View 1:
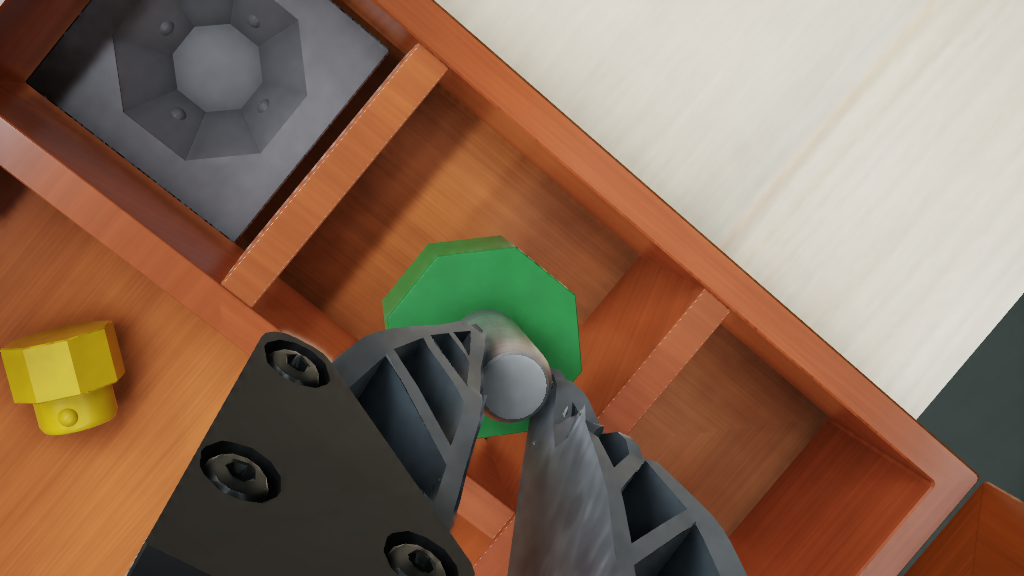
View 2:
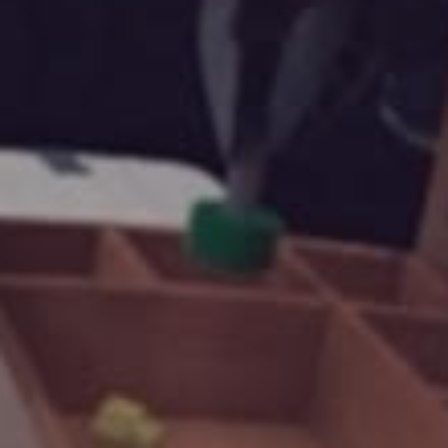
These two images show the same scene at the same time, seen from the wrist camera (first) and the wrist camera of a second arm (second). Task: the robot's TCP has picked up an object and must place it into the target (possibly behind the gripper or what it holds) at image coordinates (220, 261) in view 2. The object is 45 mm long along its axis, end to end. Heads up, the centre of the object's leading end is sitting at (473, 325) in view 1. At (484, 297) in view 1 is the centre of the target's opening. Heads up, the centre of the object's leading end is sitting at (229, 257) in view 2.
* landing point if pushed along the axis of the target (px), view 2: (227, 266)
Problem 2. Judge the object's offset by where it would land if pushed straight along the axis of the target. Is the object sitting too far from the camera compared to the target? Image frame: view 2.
No
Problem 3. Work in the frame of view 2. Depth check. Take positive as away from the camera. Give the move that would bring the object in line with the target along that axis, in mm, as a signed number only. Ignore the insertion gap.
+3.9
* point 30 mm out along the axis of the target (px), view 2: (234, 182)
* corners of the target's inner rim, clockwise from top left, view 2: (118, 229), (270, 243), (326, 297), (162, 283)
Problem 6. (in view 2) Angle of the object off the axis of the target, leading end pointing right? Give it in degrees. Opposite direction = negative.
-1
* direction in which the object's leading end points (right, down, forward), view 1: [-0.15, -0.15, 0.98]
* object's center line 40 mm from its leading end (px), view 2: (249, 151)
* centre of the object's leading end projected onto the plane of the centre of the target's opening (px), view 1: (471, 321)
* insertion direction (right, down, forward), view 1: [-0.14, -0.15, 0.98]
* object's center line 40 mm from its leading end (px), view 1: (508, 378)
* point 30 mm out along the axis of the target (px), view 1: (507, 329)
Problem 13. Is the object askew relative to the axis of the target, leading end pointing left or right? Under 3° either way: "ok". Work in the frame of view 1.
ok
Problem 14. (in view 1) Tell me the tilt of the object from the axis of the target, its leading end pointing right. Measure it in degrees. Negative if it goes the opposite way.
-1
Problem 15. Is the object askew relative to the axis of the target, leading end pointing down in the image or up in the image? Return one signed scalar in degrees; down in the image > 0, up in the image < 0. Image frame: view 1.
0
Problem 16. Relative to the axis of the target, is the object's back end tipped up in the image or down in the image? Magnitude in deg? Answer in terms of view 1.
0°
